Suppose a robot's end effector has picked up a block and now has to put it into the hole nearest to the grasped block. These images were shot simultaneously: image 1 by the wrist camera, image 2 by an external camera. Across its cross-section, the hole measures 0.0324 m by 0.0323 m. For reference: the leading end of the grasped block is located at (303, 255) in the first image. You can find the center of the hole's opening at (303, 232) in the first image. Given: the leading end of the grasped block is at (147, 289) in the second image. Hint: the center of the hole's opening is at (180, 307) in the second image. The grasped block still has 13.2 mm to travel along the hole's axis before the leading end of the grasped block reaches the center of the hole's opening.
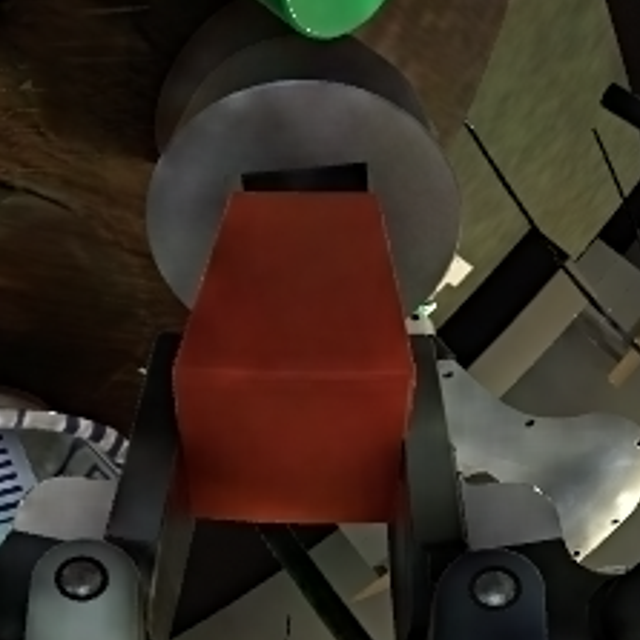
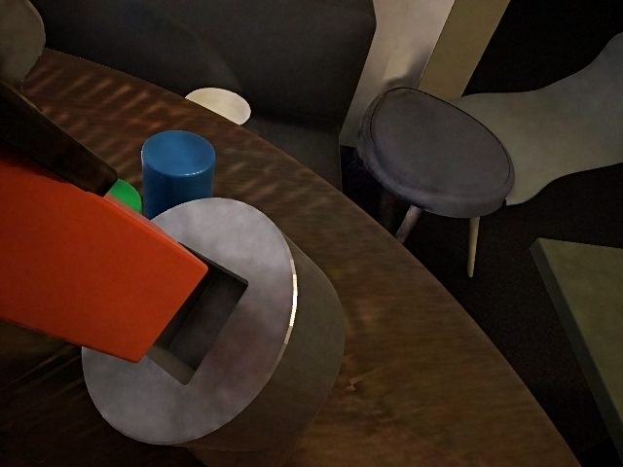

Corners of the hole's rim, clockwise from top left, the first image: (222, 174), (370, 161), (379, 284), (242, 294)
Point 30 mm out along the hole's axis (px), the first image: (300, 312)
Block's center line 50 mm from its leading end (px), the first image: (294, 413)
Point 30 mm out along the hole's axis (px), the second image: (105, 271)
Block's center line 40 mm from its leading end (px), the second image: (10, 219)
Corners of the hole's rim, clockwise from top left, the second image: (176, 240), (250, 282), (186, 387), (115, 331)
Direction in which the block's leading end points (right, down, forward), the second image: [0.43, 0.44, 0.78]
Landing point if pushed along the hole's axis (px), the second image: (176, 303)
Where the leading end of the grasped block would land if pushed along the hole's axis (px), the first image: (304, 224)

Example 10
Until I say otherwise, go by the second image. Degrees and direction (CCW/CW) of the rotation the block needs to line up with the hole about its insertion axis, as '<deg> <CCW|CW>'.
6 CCW

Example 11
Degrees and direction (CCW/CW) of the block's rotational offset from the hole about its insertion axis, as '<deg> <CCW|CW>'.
6 CW

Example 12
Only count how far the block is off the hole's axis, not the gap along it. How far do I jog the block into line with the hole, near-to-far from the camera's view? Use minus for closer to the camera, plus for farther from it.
-2.1 mm

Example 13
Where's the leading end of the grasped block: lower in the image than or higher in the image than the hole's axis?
Higher

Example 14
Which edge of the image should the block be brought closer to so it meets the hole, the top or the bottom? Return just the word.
bottom

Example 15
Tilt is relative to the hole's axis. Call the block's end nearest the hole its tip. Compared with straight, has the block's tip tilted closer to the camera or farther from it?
Closer to the camera.

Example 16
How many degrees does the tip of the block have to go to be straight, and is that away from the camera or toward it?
5°, away from the camera

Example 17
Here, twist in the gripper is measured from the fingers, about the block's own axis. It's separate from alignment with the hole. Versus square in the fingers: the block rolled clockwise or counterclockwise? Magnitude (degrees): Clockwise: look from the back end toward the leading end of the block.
0 deg
